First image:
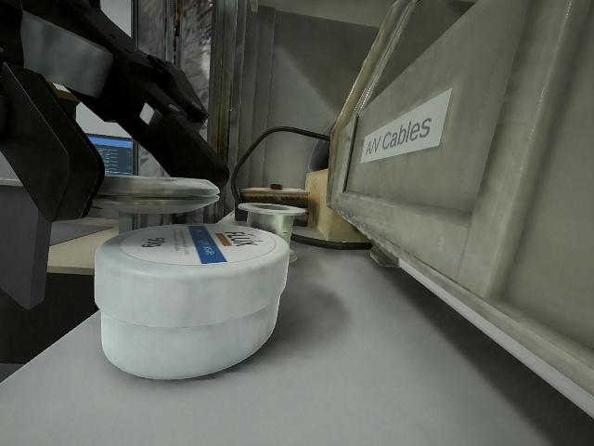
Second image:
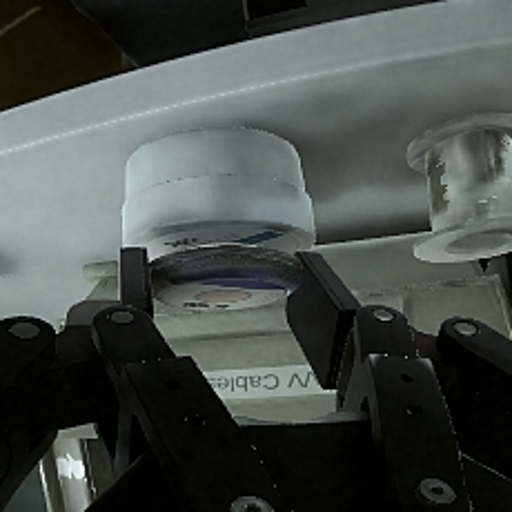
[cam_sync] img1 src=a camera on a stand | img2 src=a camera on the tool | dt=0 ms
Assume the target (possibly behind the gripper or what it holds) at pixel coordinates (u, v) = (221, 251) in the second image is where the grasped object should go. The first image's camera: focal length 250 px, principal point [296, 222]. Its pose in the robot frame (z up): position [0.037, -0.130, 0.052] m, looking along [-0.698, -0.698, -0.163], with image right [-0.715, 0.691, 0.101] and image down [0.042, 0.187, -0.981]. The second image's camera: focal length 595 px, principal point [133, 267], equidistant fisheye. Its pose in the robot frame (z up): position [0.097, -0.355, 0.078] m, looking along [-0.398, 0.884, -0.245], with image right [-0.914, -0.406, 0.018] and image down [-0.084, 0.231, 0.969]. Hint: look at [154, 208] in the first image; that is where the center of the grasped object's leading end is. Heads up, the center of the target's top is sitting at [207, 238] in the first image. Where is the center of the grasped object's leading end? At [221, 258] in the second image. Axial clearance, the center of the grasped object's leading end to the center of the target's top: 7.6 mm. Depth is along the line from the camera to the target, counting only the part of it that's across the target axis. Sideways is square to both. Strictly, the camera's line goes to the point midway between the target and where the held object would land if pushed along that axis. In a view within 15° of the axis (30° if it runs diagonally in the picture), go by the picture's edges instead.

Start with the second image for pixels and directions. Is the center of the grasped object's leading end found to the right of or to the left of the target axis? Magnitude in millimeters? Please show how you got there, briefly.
Leading end at [221, 258], target at [221, 251]
Gap along the axis ≈ 7.6 mm
Pushed straight on, it lands at [219, 230]
Its miss has a component of 0.5 px left
Scale that way ≈ 3.45 px/mm
Offset = 0.5 / 3.45 = 0.1 mm
So: left, 0.1 mm
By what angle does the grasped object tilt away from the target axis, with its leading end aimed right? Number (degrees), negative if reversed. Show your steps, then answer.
Leading end at [221, 258]
10 mm back along its center line: [222, 294]
If it were straight, that would be at [223, 294]
The difference has a component of 0.5 px left
At about 3.77 px/mm, that's 0.5 / 3.77 = 0.1 mm
Its rear end leans asin(0.1 / 10) = 1° that way, so its leading end points right
So: 1
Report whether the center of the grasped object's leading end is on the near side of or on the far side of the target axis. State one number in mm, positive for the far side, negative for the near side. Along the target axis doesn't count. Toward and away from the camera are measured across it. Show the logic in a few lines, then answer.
The second image: leading end at [221, 258], target at [221, 251]
The first image: leading end at [154, 208], target at [207, 238]
Let g be the gap along the axis, d the offset away from the second image's camera, and s the offset to the right in the second image
s ≈ -0.1 mm
In the second image it looks 1.9 mm out along the axis: 0.96 g + 0.27 d = 1.9
In the first image it looks -17.6 mm across the axis (right is positive): 0.85 d + 0.53 s = -17.6
Solving: g = 7.8 mm, d = -20.6 mm
So: -20.6
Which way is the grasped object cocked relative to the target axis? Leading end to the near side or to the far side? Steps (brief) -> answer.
If it were straight, the grasped object would be seen about 75° from end-on
It's seen about 73° from end-on
Its rear end leans 75 - 73 = 2° to the near side, so its leading end points to the far side
So: far side
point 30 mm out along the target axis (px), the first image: [211, 145]
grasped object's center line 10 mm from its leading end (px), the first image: [153, 179]
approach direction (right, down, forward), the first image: [-0.10, 0.98, 0.16]
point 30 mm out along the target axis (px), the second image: [226, 349]
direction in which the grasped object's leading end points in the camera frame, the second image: [0.00, -0.96, 0.28]
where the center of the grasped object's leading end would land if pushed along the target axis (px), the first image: [154, 230]
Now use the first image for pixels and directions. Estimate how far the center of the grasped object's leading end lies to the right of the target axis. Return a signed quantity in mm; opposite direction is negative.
-16.5
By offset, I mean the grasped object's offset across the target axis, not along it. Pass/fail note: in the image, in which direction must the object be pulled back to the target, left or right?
Right
